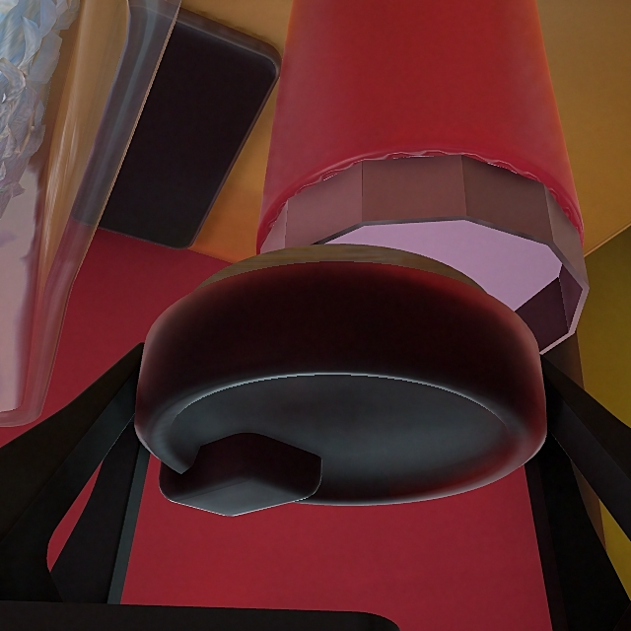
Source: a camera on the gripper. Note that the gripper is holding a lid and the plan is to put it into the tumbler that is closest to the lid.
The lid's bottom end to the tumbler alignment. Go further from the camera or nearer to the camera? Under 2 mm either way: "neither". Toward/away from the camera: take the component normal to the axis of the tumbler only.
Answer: Further
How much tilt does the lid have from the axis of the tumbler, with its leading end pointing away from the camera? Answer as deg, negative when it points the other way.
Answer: -1
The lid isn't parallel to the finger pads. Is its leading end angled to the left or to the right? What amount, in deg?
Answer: 0°
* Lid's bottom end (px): (339, 338)
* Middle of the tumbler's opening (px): (417, 317)
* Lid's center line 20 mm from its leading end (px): (337, 421)
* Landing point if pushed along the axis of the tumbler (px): (339, 302)
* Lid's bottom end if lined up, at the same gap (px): (419, 352)
